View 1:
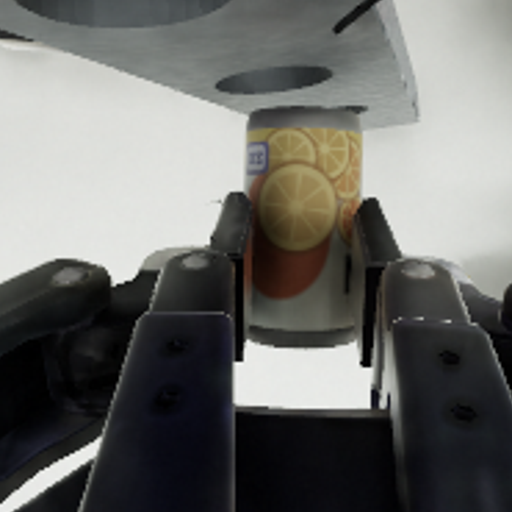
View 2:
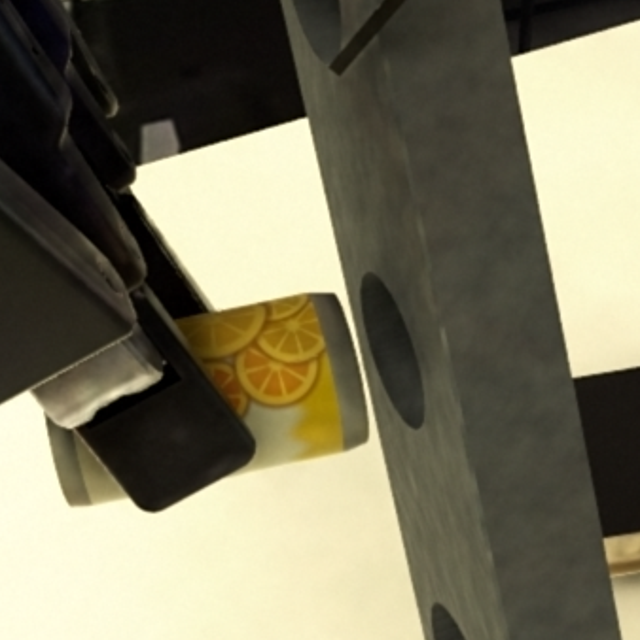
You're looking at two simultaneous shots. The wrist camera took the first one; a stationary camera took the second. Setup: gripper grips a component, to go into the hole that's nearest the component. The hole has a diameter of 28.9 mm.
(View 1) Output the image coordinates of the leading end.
(304, 115)

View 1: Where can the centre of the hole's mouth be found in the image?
(274, 81)

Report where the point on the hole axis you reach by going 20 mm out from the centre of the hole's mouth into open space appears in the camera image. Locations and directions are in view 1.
(283, 163)

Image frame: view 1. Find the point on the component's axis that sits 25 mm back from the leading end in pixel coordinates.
(301, 222)

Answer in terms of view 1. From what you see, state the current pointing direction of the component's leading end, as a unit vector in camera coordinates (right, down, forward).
[0.02, -1.00, 0.05]

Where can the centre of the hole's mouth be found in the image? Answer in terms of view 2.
(391, 350)

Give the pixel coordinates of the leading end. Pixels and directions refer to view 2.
(350, 366)

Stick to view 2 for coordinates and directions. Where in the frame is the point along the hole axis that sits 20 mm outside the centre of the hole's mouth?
(284, 382)

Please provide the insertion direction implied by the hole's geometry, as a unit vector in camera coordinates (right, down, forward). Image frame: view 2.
[0.95, -0.26, 0.15]

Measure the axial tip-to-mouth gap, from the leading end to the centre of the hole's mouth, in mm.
10

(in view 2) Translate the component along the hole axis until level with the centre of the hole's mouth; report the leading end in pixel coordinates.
(402, 351)

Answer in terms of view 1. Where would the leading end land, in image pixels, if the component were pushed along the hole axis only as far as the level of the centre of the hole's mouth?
(299, 75)

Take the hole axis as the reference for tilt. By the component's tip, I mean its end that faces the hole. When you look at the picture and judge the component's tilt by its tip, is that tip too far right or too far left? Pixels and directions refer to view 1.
The tip is too far right.

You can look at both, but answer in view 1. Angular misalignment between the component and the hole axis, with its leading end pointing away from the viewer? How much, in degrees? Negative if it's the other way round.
1

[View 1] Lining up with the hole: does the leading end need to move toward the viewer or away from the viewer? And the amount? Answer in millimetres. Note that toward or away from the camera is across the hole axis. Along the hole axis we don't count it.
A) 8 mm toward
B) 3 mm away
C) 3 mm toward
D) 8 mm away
B

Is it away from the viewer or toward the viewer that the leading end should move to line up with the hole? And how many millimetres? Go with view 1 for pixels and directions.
3 mm away

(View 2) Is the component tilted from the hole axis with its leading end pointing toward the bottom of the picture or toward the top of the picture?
down

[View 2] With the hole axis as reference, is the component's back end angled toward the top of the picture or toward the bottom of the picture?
up
